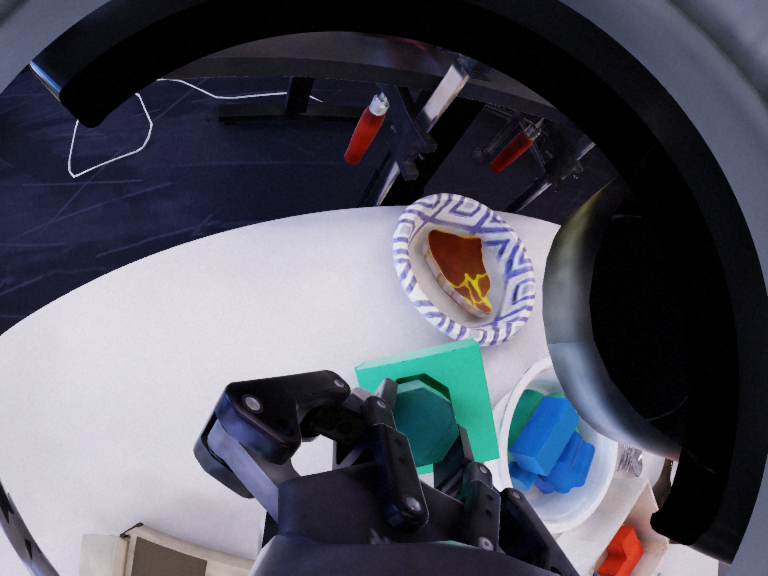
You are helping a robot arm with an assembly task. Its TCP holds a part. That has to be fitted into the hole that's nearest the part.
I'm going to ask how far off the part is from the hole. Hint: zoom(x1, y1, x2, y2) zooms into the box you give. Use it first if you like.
zoom(330, 330, 500, 500)
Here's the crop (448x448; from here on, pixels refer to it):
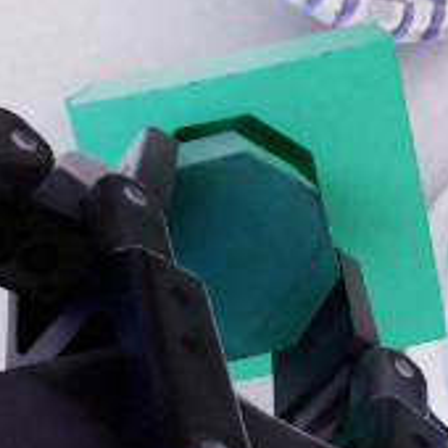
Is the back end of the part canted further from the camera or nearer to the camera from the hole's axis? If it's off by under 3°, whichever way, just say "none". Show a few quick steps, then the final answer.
If it were straight, the part would be seen about 18° from end-on
It's seen about 11° from end-on
Its back end leans 18 - 11 = 7° nearer to the camera, so its leading end points further from the camera
Answer: nearer
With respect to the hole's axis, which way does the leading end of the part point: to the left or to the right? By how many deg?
left, 6°
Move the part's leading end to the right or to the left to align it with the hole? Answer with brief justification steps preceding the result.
Leading end at (216, 222), hole at (231, 205)
Gap along the axis ≈ 6.1 mm
Pushed straight in, it lands at (218, 214)
Its miss has a component of 11.4 px to the left
Scale that way ≈ 4.39 px/mm
Offset = 11.4 / 4.39 = 2.6 mm
Answer: right
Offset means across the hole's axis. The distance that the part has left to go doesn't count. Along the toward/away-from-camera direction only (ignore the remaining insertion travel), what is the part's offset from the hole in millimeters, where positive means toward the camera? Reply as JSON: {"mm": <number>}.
{"mm": -2.7}
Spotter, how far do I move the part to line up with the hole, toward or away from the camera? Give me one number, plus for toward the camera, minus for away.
+2.7 mm
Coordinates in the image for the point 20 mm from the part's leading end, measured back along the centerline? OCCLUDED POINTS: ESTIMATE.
(222, 240)
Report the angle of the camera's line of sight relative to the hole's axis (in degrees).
17°
